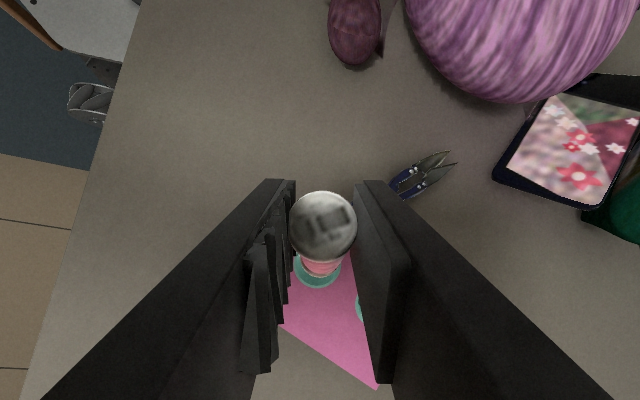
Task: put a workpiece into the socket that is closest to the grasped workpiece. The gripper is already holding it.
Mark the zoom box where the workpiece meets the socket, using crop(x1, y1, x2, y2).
crop(210, 140, 470, 400)
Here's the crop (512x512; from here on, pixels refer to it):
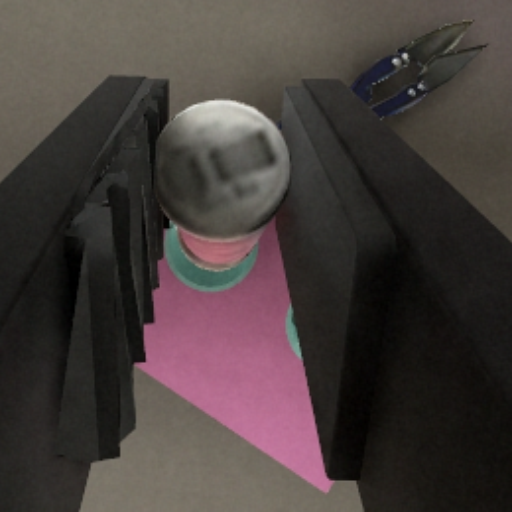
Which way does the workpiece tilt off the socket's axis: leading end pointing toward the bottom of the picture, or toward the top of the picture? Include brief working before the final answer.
Leading end at (217, 227)
50 mm back along its center line: (221, 177)
If it were straight, that would be at (198, 303)
The difference has a component of 119.9 px toward the top of the picture
At about 6.47 px/mm, that's 119.9 / 6.47 = 18.5 mm
Its back end leans asin(18.5 / 50) = 22° that way, so its leading end points toward the bottom of the picture
Final answer: Down
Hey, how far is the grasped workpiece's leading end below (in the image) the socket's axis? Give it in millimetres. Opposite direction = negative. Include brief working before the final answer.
Leading end at (217, 227), socket at (211, 244)
Gap along the axis ≈ 6.0 mm
Pushed straight in, it lands at (219, 222)
Its miss has a component of 21.5 px toward the top of the picture
Scale that way ≈ 3.74 px/mm
Offset = 21.5 / 3.74 = 5.7 mm
Final answer: -5.7
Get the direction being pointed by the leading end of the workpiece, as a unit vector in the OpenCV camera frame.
[-0.01, 0.37, 0.93]
